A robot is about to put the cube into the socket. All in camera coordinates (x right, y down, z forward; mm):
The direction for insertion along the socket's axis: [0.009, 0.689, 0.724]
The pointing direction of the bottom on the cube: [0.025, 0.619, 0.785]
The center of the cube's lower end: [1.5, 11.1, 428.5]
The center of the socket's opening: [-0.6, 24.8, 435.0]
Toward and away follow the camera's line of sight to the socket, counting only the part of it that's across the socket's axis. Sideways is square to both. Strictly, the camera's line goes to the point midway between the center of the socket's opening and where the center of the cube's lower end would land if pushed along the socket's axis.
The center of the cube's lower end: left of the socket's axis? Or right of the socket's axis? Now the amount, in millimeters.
2.2 mm right

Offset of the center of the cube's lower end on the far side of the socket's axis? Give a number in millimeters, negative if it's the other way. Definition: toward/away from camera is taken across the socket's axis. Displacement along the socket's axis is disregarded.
5.5

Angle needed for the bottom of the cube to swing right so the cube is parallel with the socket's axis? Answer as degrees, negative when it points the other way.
-1

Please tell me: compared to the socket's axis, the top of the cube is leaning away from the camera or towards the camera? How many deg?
5° towards
